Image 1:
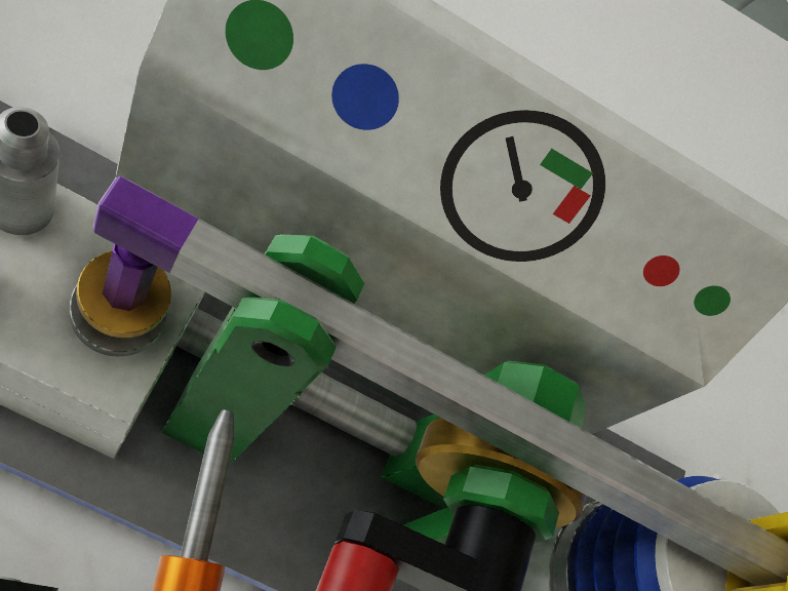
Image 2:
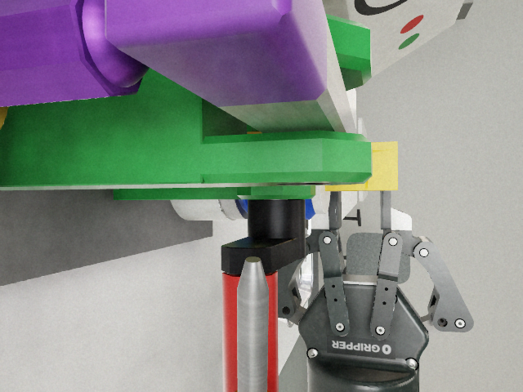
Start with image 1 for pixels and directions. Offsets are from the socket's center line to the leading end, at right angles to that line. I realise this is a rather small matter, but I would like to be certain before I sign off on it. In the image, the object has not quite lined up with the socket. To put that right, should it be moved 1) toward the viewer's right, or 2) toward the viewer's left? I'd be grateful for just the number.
1
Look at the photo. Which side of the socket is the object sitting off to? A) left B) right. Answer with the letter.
A
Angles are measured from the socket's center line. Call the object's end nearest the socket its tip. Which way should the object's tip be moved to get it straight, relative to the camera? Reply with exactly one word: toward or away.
away
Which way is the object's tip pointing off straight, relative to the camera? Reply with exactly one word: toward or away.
toward
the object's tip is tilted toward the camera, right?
yes
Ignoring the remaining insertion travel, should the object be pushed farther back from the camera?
No.
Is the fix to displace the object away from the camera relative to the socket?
No
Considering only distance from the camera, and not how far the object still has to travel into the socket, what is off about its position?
It is too far from the camera
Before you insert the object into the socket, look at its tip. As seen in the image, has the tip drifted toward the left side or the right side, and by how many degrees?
The left side, 14 degrees
